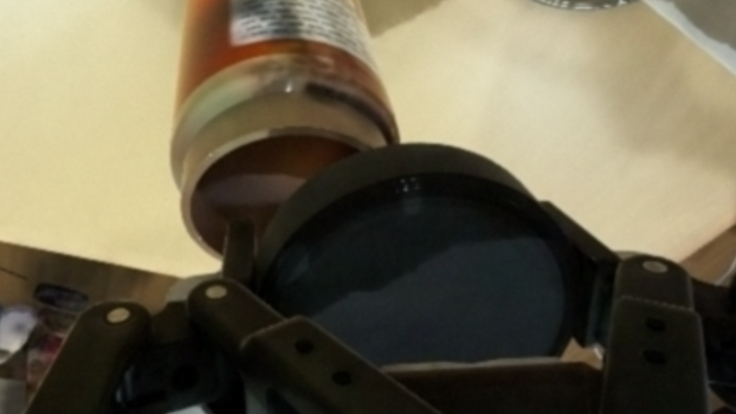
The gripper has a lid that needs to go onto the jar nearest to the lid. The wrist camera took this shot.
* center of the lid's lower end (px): [400, 280]
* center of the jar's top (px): [290, 210]
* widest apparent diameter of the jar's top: 218 px
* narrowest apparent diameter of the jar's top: 148 px
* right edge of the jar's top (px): [400, 192]
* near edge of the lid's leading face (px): [380, 145]
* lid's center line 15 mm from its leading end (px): [415, 318]
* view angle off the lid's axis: 37 degrees
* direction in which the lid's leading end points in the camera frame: [-0.03, -0.42, 0.91]
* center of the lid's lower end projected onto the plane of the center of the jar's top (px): [376, 181]
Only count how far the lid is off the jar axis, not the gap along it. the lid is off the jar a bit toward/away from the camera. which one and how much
toward, 6.4 mm
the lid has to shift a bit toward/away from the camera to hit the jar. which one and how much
away, 6.4 mm
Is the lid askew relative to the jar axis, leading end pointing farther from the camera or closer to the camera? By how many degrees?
farther, 20 degrees
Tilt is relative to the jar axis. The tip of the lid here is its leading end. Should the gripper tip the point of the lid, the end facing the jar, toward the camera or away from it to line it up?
Toward the camera
